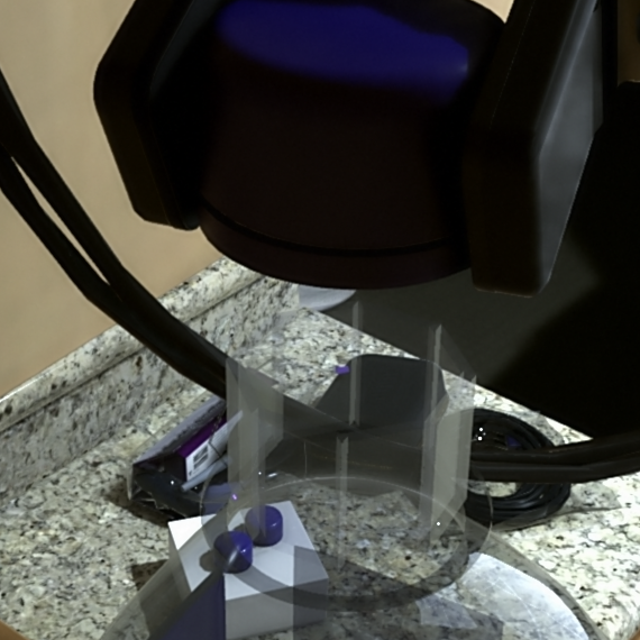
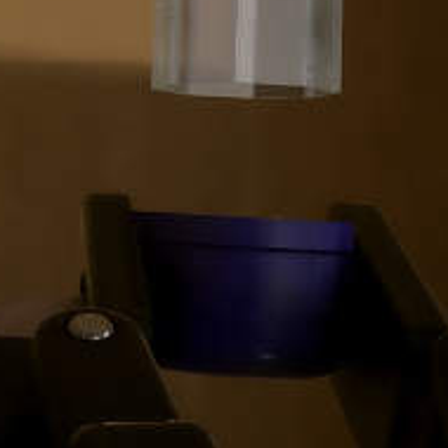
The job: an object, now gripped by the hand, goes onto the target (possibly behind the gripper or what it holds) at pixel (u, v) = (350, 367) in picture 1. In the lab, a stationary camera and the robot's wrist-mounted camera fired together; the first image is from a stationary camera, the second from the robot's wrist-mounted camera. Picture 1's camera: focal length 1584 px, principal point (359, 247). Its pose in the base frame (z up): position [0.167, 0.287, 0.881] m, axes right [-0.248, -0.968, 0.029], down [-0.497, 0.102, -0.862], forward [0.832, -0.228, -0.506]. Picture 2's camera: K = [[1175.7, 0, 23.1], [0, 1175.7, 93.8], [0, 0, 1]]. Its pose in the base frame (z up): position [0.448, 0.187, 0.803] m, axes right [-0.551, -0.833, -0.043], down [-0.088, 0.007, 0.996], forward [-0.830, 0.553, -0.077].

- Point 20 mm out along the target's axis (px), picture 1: (355, 196)

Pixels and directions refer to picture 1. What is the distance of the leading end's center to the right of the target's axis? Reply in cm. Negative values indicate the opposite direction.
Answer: -0.02

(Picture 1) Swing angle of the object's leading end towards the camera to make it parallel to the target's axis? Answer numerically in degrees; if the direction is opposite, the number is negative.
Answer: -1.1
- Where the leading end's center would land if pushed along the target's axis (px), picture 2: (240, 89)
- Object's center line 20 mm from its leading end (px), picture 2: (230, 366)
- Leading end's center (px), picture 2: (236, 216)

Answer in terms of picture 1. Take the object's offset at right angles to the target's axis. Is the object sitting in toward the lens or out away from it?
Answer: out

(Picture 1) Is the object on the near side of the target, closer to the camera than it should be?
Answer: No
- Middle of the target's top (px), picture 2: (243, 91)
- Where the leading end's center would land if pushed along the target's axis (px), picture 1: (349, 355)
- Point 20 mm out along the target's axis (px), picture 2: (239, 236)
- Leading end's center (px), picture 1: (353, 210)

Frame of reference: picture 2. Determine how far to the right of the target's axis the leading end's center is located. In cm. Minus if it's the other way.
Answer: -0.05
